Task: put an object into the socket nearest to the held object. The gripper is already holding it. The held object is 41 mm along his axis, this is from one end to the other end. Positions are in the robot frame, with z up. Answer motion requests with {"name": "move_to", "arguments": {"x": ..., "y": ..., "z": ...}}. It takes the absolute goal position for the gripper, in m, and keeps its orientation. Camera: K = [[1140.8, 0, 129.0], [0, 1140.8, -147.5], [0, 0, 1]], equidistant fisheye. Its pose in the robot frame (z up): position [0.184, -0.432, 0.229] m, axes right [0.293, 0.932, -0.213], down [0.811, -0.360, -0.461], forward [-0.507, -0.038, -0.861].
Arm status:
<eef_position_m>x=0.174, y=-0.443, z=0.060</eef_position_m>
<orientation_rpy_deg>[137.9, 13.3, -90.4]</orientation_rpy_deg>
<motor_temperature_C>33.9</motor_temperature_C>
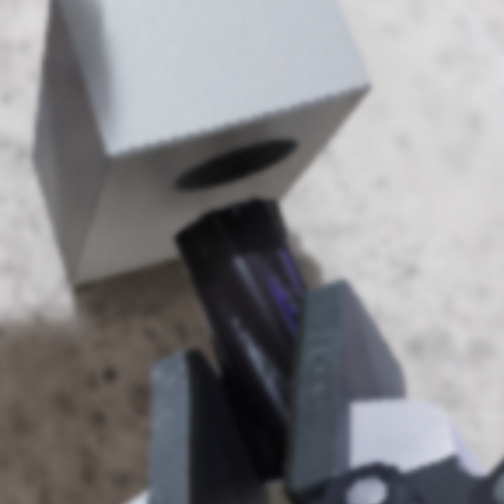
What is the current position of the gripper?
x=0.174, y=-0.443, z=0.060
